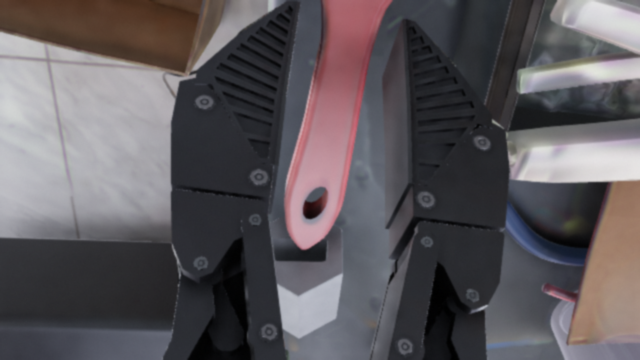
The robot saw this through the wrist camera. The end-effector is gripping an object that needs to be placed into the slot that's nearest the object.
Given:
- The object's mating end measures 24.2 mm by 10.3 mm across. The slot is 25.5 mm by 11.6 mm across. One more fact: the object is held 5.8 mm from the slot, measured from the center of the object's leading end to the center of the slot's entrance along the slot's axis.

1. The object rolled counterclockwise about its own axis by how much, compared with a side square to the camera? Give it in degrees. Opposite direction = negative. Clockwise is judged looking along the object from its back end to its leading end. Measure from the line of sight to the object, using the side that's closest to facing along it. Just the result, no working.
+6

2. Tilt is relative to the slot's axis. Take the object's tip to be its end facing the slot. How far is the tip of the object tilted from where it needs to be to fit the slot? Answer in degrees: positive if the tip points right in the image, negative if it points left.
-8°

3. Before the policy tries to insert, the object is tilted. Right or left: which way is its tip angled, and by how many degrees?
Left, 8 degrees

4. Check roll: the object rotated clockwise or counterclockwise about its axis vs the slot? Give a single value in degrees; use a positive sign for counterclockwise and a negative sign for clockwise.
-2

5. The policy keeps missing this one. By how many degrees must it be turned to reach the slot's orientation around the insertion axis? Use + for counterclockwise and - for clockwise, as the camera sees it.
2°

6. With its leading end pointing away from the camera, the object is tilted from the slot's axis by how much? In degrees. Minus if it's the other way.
-16

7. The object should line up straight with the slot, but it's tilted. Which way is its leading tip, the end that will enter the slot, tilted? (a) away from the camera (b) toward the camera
b
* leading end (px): (303, 243)
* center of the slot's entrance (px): (299, 249)
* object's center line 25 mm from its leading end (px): (312, 203)
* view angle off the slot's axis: 26°
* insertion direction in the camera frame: [-0.03, 0.56, 0.83]
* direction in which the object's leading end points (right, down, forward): [-0.17, 0.75, 0.64]
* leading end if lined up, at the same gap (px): (299, 244)
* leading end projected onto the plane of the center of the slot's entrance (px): (303, 249)
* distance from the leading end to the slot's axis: 2 mm
